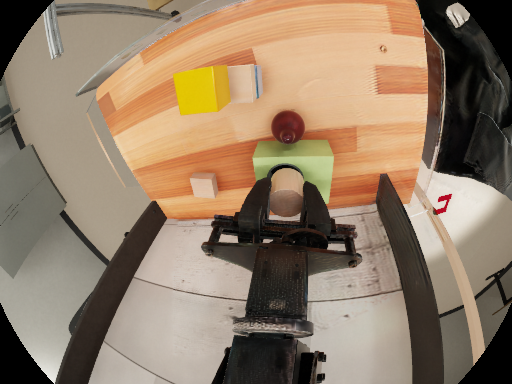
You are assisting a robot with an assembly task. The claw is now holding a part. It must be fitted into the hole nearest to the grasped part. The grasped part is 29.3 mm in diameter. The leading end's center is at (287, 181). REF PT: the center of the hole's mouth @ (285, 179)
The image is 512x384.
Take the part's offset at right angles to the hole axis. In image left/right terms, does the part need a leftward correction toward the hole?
Yes

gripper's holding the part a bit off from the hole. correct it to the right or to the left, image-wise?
to the left

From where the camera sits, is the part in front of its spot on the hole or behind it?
in front

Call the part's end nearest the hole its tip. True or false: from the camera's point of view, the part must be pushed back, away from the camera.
True

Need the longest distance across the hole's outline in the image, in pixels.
33

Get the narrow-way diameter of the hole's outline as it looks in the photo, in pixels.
27

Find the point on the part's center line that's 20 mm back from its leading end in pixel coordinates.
(286, 196)

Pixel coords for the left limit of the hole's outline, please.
(268, 178)

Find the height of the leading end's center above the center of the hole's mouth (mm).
6.5

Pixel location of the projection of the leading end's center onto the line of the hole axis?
(285, 183)

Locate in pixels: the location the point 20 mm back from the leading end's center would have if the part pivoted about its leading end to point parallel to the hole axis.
(286, 196)
